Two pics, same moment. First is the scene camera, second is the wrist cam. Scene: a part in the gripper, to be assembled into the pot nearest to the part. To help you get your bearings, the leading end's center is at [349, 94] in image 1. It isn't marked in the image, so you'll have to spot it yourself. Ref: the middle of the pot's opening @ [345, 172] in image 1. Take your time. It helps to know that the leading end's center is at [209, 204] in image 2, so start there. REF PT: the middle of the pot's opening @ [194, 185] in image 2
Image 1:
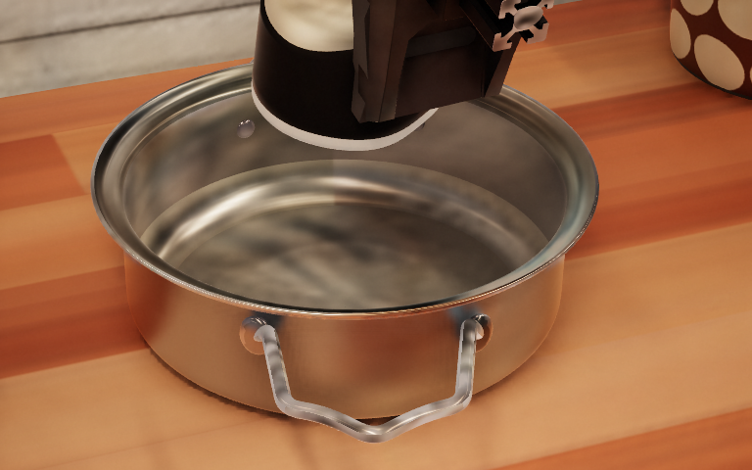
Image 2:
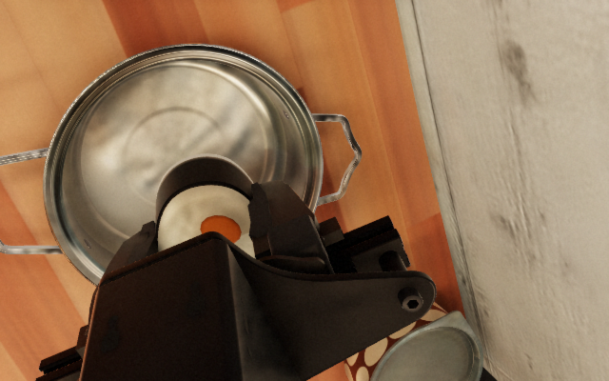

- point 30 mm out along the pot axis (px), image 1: [346, 34]
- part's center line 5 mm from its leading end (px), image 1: [352, 74]
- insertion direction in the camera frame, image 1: [-0.02, 0.84, 0.54]
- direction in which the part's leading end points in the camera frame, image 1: [-0.13, 0.73, 0.67]
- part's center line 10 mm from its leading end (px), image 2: [212, 219]
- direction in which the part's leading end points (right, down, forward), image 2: [-0.20, -0.46, 0.87]
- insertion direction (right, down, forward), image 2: [-0.37, -0.35, 0.86]
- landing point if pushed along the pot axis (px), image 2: [198, 187]
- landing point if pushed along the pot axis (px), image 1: [348, 168]
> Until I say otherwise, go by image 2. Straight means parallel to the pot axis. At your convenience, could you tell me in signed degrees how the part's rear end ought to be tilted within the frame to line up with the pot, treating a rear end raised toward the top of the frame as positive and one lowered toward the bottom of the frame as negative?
+5.6°
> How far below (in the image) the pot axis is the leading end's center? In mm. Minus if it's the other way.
0.7
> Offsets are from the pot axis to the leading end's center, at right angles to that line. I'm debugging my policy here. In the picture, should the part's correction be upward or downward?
Upward
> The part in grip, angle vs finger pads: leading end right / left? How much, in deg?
1.4 degrees left
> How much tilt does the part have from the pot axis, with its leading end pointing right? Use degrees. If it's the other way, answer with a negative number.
10.3
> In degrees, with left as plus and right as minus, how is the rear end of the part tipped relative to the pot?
+10.3°
